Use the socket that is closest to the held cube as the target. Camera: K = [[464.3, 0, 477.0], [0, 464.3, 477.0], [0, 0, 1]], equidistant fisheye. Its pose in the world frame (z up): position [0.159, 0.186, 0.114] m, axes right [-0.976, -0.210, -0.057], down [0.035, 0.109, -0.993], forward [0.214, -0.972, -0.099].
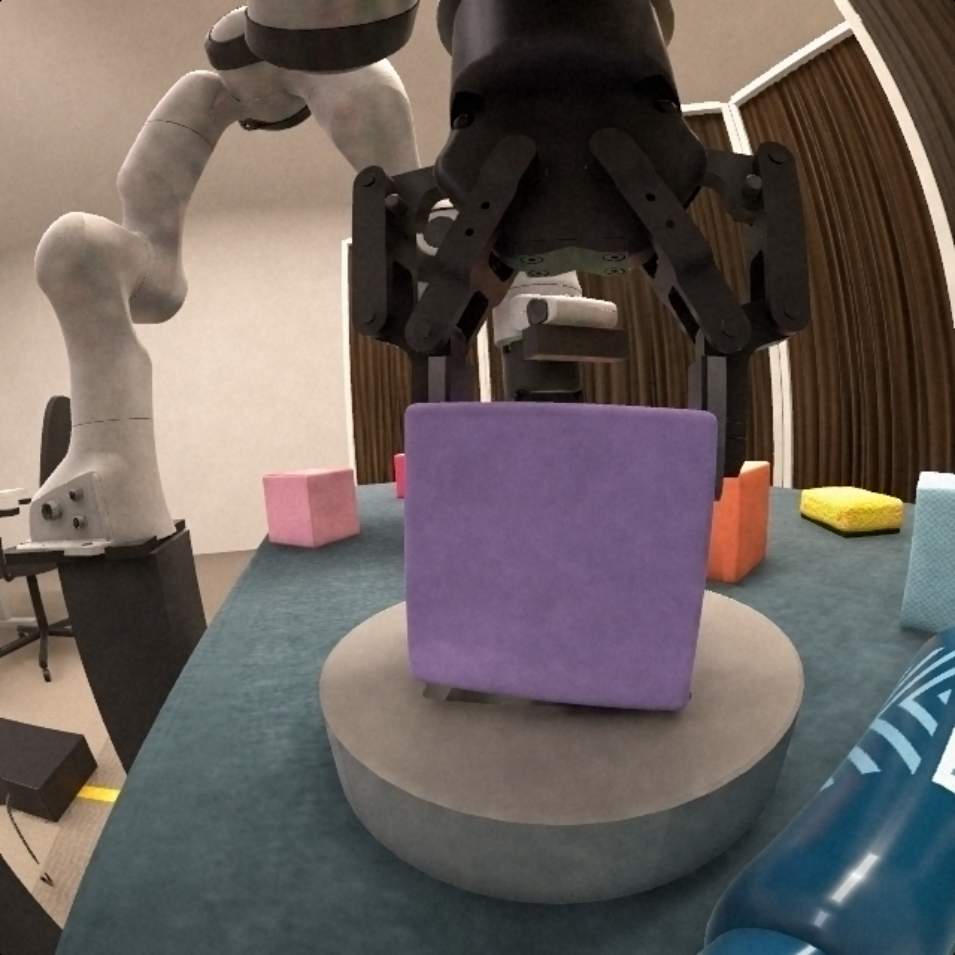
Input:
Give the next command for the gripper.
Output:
Tilt the held cube's tail end 4° left, pivoting on its leading end. Turn it 4° counterclockwise, as seen from its tail end. Shift the held cube 7.2 mm away from the camera. Then guide it straight in.
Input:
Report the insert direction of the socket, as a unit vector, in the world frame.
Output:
[0.00, 0.00, -1.00]
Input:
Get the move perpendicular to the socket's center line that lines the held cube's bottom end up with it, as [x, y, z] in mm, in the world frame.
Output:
[0.1, -7.2, 0.0]
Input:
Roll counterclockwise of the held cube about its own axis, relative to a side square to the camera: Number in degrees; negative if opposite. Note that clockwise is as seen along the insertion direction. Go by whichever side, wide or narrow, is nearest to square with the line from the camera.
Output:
-5
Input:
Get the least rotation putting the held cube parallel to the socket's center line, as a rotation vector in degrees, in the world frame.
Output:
[0, 4, 0]
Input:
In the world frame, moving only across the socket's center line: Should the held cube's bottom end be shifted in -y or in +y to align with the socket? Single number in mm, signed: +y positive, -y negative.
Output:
-7.2
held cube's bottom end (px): (561, 643)
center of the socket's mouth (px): (562, 644)
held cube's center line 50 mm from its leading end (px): (569, 481)
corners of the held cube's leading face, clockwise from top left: (483, 595), (663, 609), (686, 714), (409, 682)
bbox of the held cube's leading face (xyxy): [409, 595, 686, 714]
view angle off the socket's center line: 63°
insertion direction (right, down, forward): [0.06, 0.99, 0.10]
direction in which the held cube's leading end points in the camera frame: [-0.01, 0.99, 0.10]
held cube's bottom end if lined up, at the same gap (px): (562, 633)
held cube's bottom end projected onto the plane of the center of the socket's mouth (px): (561, 654)
